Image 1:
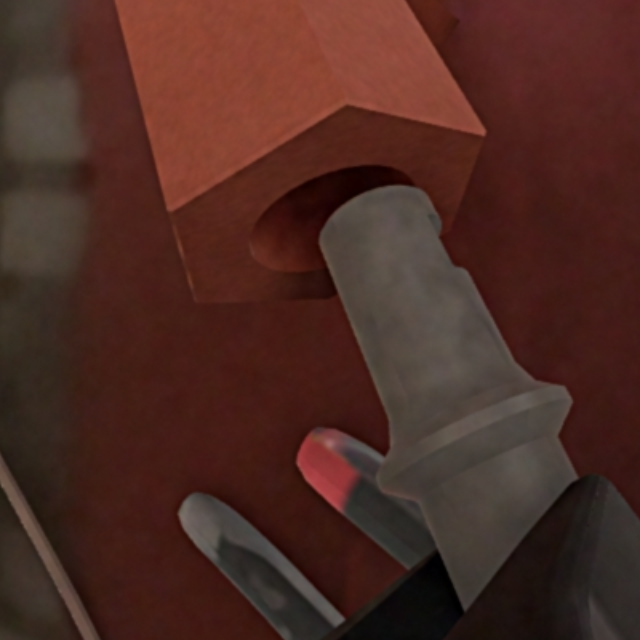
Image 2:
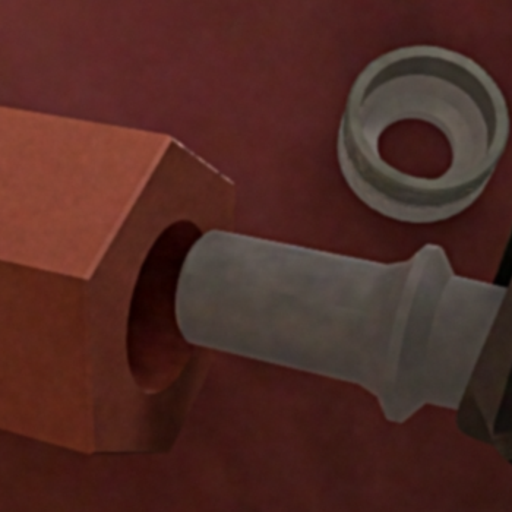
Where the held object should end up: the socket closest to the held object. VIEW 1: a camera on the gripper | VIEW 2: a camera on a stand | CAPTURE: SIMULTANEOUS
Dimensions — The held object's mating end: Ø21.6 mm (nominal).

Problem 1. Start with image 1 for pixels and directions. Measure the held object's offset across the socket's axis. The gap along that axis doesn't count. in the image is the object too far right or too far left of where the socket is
too far right
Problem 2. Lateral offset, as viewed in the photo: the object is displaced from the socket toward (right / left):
Right
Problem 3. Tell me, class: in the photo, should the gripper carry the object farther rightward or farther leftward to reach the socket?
It should carry it farther leftward.
